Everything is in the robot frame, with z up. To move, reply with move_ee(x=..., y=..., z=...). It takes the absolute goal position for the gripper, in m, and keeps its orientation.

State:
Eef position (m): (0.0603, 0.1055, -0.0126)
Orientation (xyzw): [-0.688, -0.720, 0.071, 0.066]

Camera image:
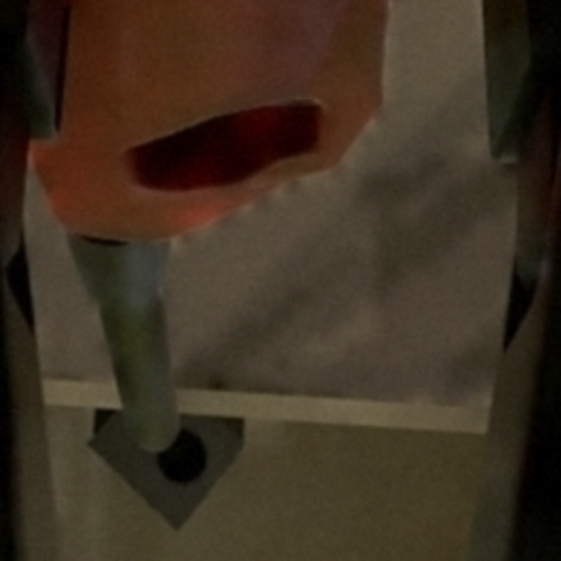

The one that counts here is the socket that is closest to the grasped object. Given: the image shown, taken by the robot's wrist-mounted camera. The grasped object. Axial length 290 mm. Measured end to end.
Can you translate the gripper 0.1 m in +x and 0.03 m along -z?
move_ee(x=0.1603, y=0.1055, z=-0.0426)
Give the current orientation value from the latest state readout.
[-0.688, -0.720, 0.071, 0.066]
